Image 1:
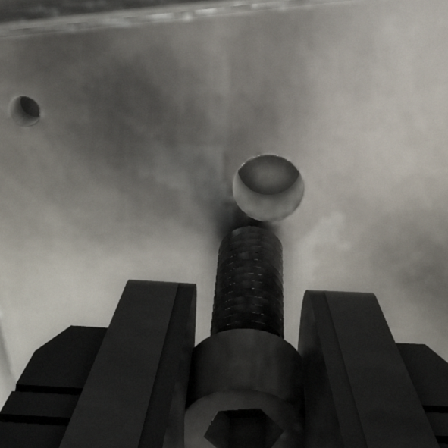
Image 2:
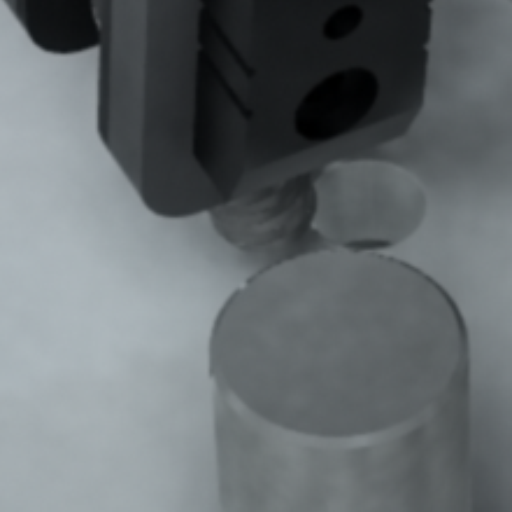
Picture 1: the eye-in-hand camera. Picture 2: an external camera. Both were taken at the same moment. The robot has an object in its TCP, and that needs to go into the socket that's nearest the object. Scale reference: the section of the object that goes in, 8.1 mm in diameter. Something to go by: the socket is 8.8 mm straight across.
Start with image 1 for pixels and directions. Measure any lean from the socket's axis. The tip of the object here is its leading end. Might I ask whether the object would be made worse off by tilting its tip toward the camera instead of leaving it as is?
Yes
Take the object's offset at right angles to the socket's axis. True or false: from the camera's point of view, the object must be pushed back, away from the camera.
False
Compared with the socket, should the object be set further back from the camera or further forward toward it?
Further forward
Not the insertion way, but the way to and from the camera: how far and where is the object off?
7.8 mm too far from the camera
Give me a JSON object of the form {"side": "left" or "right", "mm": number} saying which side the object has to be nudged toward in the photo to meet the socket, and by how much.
{"side": "right", "mm": 1.8}
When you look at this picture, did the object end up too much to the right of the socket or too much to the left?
left
